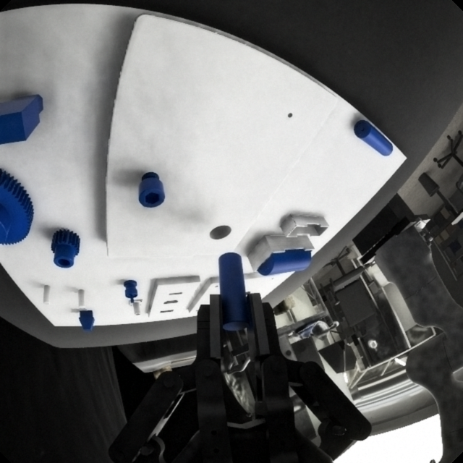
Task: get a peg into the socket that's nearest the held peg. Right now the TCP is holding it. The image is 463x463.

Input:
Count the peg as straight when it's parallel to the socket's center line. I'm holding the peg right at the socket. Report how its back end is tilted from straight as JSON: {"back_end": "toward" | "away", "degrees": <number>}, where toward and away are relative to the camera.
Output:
{"back_end": "toward", "degrees": 12}
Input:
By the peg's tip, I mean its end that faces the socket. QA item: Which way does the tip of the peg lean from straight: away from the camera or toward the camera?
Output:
The tip leans 12° away from the camera.
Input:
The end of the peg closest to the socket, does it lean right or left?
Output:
It leans right.
